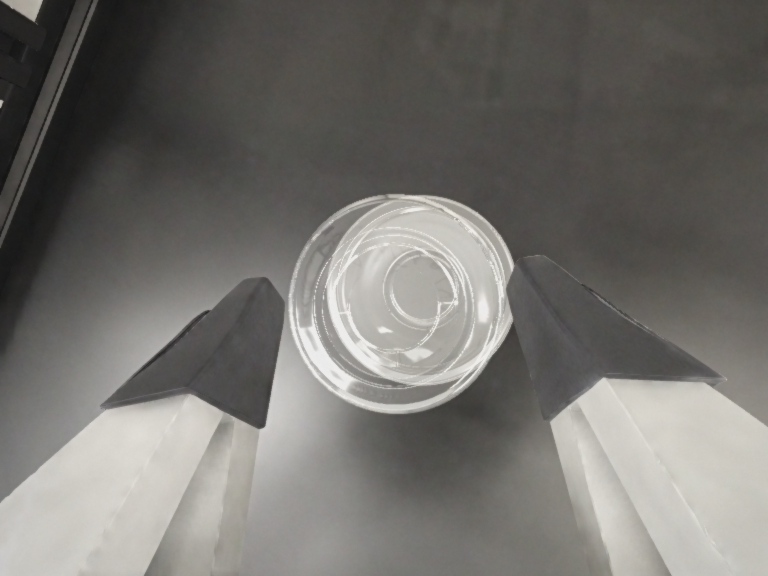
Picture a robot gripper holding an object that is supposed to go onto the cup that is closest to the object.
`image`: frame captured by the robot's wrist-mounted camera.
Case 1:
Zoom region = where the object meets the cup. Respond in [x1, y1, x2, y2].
[190, 120, 590, 520]
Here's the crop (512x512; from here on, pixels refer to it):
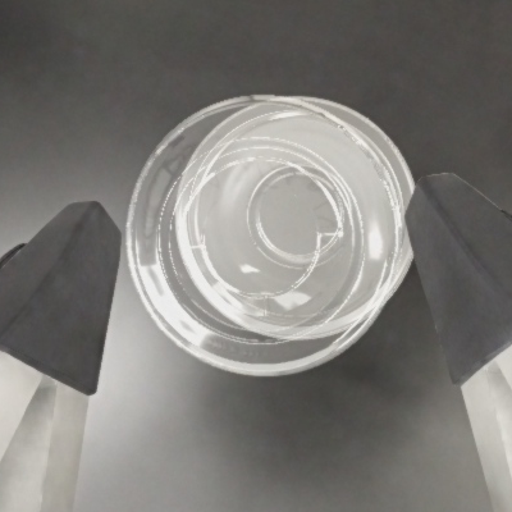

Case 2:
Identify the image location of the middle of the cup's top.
x=292, y=218

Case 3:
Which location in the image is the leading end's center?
x=261, y=236

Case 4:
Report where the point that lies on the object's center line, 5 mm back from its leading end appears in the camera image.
x=259, y=238

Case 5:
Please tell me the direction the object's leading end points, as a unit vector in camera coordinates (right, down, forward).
[0.08, -0.03, 1.00]

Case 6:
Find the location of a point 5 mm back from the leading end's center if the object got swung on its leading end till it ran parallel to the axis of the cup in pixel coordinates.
x=257, y=238

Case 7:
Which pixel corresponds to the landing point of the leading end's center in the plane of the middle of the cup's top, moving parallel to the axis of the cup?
x=263, y=235

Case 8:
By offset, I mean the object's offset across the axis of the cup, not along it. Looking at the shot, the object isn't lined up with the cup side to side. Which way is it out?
Left

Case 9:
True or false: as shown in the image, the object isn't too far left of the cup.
False

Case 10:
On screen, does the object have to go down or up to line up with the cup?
Up

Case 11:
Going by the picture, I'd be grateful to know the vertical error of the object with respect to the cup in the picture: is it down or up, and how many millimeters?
Down, 3.0 mm

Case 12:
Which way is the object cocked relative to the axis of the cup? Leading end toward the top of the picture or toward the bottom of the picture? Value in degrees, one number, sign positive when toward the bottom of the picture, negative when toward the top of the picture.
-1

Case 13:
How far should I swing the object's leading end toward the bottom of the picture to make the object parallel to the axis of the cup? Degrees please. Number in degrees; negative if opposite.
1

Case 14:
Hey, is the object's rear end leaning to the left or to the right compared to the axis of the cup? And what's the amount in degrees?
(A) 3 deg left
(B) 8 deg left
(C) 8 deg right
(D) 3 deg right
D

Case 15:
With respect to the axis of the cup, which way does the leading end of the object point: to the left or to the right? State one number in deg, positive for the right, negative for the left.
-3
